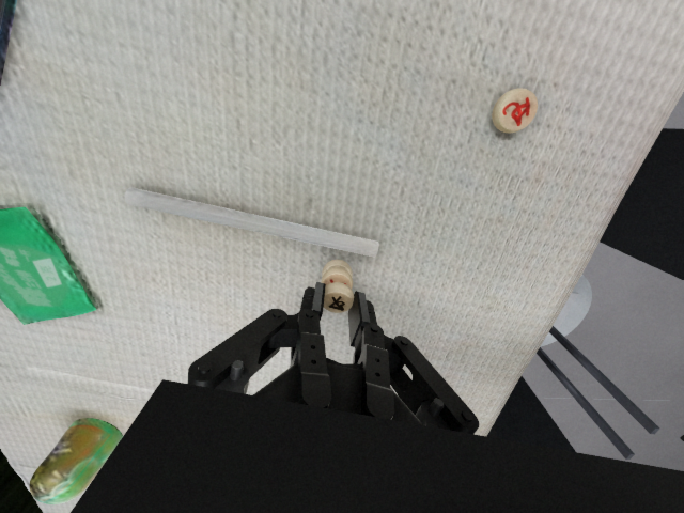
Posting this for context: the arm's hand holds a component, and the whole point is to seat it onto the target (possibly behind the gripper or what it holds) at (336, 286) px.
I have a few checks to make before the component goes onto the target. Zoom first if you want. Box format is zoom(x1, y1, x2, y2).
zoom(280, 240, 390, 350)
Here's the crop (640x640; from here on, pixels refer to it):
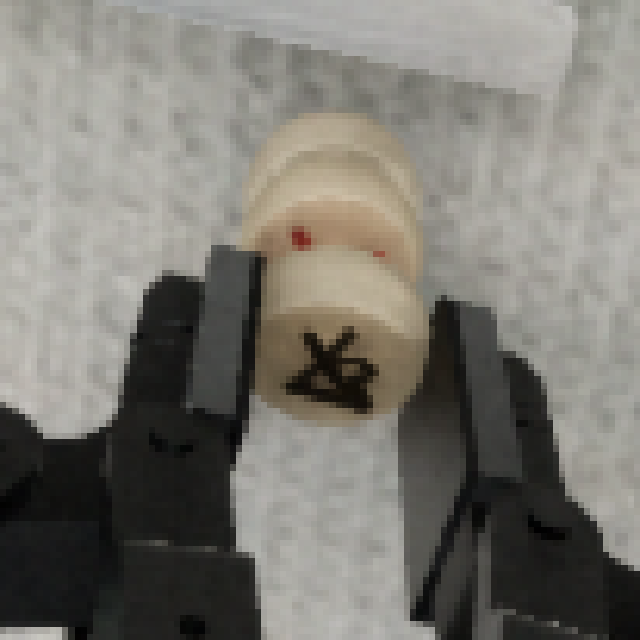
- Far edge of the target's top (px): (328, 346)
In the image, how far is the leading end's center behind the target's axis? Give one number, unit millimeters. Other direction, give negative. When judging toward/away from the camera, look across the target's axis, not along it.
+3.0
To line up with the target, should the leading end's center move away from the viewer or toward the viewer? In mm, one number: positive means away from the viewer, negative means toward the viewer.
-3.0
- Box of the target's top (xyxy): [243, 196, 417, 345]
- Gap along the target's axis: 3.2 mm
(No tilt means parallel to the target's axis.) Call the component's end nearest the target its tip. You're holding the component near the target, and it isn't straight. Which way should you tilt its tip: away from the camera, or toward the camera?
away
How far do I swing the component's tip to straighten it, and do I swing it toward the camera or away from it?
13°, away from the camera
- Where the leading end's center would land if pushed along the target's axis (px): (336, 291)
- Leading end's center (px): (335, 305)
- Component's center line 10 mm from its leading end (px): (330, 362)
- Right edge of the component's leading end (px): (425, 310)
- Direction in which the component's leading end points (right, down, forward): [0.06, -0.62, 0.78]
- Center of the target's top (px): (330, 272)
